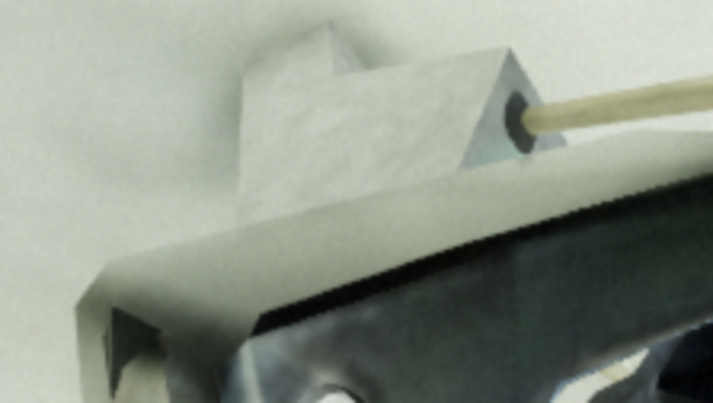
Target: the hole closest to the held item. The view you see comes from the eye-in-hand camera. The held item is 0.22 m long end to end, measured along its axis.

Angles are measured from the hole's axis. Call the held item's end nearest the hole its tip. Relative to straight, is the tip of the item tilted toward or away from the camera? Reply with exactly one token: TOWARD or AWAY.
AWAY

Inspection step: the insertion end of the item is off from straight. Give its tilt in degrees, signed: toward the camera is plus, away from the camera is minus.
-18°
